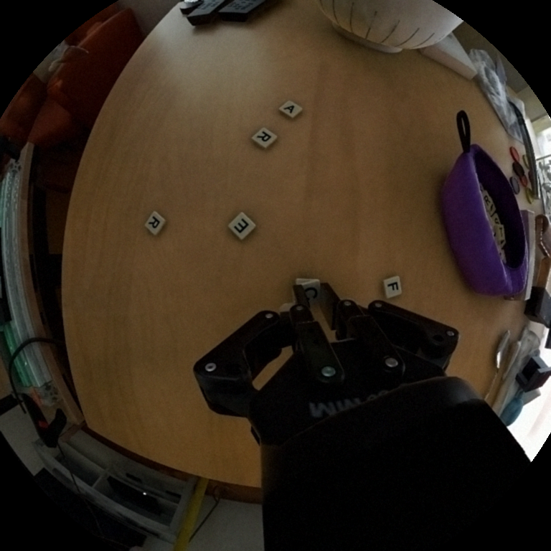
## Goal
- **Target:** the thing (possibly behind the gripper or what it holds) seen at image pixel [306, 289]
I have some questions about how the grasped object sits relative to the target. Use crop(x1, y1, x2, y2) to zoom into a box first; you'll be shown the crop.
crop(260, 240, 360, 340)
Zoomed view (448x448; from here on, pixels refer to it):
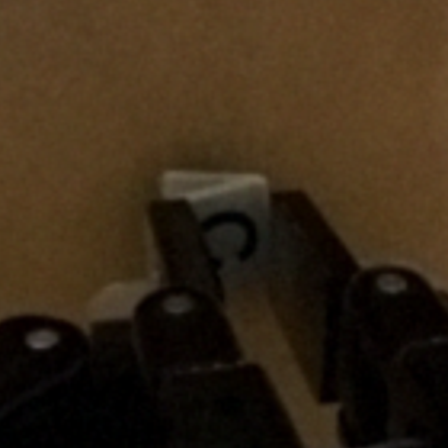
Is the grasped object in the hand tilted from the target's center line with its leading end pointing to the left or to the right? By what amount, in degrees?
Unclear from this view: somewhere between 32.0 deg left and 4.0 deg right. A closer look or another angle would help.
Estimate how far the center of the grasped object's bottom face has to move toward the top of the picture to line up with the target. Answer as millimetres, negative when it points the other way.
-0.1
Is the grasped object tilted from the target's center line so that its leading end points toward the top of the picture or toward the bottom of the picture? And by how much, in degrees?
Hard to tell from this view: somewhere between 21.0 deg up and 14.0 deg down. A closer look or another angle would help.
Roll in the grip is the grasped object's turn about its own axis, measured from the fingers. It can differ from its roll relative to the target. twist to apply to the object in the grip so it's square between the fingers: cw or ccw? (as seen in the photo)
cw
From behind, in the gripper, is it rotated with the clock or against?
against
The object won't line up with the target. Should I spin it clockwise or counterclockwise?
Spin it 16.7° clockwise.
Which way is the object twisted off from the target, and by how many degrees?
Counterclockwise, 16.7°
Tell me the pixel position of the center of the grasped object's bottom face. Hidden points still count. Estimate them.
(221, 234)
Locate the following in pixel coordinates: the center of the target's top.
(208, 222)
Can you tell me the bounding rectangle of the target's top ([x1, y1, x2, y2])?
[157, 172, 257, 271]
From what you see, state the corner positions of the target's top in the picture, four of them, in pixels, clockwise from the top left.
(162, 172), (257, 175), (252, 271), (157, 268)
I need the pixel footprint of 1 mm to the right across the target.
5.0
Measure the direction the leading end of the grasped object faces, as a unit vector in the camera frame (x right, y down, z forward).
[-0.04, -0.25, 0.97]
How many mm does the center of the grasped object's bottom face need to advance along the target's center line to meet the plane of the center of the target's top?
Can't tell exactly from nearly end-on: roughly 1 to 21 mm. A look from the side would help.
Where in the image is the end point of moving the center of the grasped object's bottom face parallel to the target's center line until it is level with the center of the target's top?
(209, 221)
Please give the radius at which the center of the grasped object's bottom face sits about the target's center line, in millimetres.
0.3 mm
